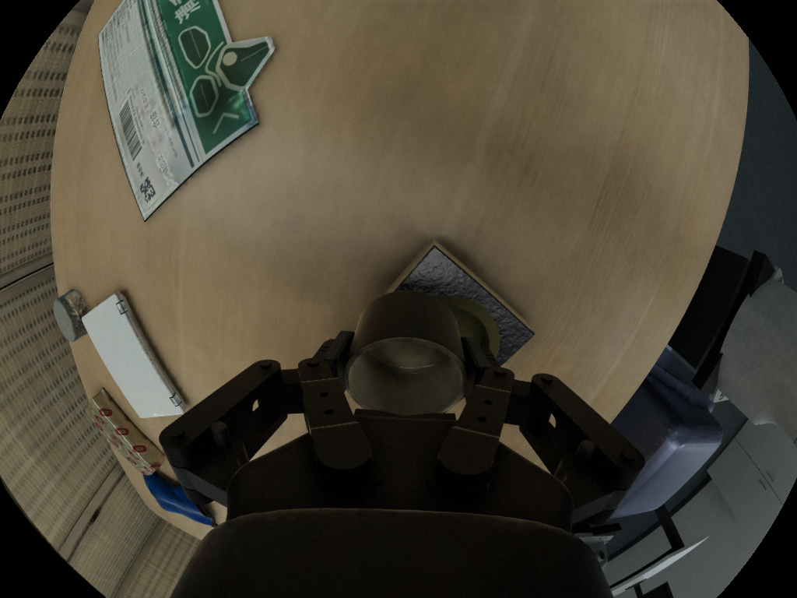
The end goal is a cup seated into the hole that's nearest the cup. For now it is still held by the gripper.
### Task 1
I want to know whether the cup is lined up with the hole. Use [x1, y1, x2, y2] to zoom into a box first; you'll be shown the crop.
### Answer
[280, 180, 540, 440]
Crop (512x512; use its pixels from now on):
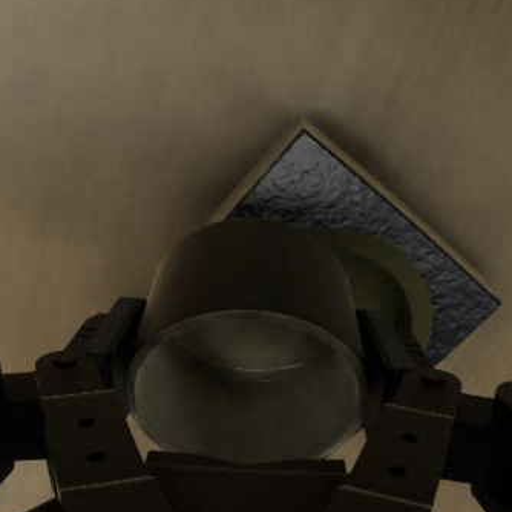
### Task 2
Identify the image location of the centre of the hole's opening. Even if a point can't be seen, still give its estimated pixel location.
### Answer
(323, 332)
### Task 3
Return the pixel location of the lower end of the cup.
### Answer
(251, 301)
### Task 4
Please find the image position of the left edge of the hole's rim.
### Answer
(233, 338)
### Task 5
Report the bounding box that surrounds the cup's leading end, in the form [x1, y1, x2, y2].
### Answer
[153, 215, 350, 371]
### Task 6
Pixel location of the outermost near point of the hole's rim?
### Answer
(320, 249)
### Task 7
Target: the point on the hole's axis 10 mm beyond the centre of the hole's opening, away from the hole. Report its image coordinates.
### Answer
(326, 349)
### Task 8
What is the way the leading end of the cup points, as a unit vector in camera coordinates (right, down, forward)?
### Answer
[0.05, -0.53, 0.85]
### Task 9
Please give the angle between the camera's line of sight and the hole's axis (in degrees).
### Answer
32.7°
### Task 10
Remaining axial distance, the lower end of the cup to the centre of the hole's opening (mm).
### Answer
17 mm
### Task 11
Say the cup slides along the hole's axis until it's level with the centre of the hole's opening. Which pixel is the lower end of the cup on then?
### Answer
(252, 273)
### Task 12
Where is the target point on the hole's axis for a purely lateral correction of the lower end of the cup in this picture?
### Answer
(328, 362)
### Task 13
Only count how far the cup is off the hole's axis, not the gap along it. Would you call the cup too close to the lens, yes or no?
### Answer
Yes
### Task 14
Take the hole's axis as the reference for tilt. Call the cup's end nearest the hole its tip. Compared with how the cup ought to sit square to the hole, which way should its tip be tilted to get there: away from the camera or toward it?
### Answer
Away from the camera
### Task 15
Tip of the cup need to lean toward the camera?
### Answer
No
